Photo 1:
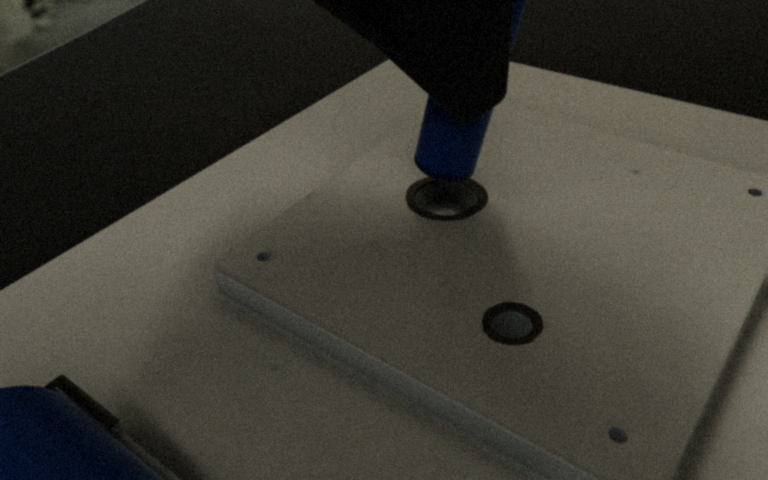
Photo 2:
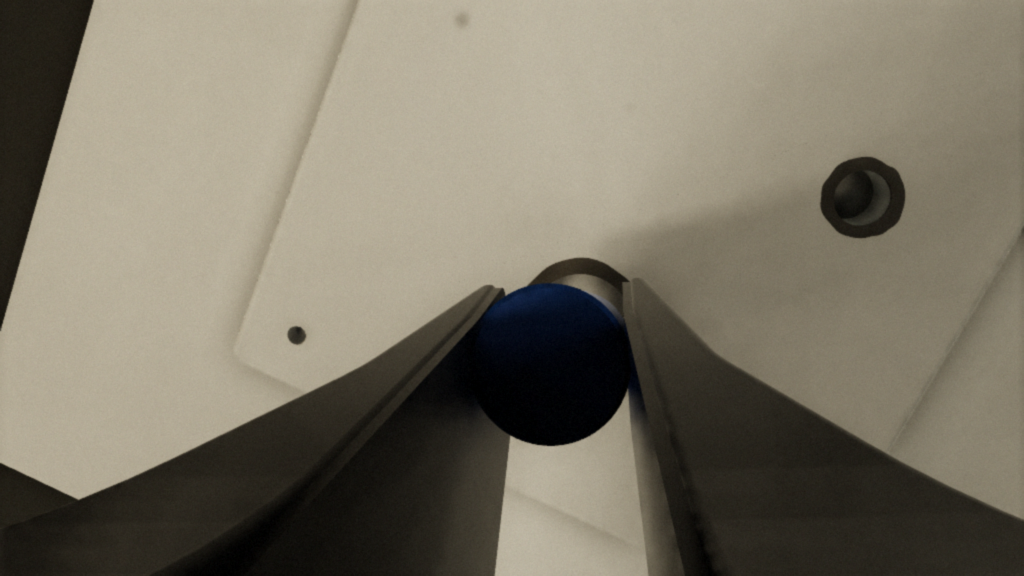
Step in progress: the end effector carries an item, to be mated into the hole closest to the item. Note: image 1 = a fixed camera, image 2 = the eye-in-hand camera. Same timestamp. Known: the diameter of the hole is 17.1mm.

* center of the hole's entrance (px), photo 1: (445, 196)
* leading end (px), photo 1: (443, 165)
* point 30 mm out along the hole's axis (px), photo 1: (445, 94)
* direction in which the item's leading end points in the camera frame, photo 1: [-0.17, 0.75, 0.64]
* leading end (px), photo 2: (577, 341)
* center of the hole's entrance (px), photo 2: (580, 323)
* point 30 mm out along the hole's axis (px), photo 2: (570, 378)
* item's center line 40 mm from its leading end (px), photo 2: (554, 357)
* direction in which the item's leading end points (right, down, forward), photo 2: [0.14, 0.02, 0.99]
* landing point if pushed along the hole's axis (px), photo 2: (580, 326)
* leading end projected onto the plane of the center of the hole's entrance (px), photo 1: (443, 196)

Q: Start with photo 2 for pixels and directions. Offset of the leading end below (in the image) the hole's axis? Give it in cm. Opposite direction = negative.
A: 0.05

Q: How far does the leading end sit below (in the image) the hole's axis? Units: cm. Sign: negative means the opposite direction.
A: 0.05

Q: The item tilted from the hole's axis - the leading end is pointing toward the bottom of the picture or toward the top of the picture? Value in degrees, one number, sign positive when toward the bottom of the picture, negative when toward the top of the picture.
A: 13

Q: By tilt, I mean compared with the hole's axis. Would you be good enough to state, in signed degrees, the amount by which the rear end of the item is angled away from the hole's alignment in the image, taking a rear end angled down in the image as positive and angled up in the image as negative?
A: -13°

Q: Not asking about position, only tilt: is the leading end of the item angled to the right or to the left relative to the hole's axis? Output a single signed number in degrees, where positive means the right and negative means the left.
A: 1

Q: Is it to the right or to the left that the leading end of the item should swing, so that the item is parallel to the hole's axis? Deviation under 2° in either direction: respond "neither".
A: neither

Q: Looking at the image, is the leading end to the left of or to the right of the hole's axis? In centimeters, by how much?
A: 0.00 cm
